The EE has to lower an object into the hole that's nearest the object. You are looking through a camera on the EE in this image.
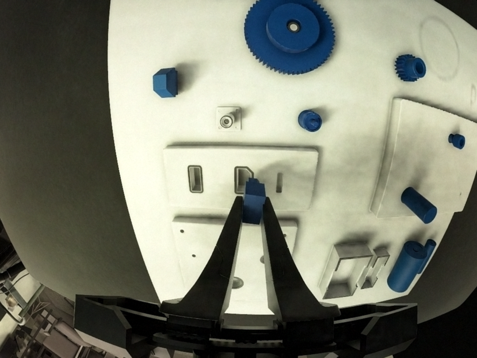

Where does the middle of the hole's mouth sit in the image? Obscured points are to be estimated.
(244, 180)
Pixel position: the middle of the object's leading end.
(252, 188)
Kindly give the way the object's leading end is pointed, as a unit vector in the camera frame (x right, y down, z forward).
[0.05, -0.46, 0.89]
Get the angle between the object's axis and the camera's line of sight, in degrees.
30°
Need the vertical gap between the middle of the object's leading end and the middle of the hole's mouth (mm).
10 mm
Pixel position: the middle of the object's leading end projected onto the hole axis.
(243, 186)
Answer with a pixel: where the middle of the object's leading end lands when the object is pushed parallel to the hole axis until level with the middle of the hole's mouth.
(252, 182)
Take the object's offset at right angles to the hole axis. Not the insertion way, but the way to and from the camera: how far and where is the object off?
1 mm too far from the camera
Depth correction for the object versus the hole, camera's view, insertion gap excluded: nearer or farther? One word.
nearer
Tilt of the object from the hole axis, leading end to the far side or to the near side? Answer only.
Near side
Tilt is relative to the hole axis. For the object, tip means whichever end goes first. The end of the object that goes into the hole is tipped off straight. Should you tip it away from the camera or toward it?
away
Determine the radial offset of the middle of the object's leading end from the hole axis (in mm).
6 mm
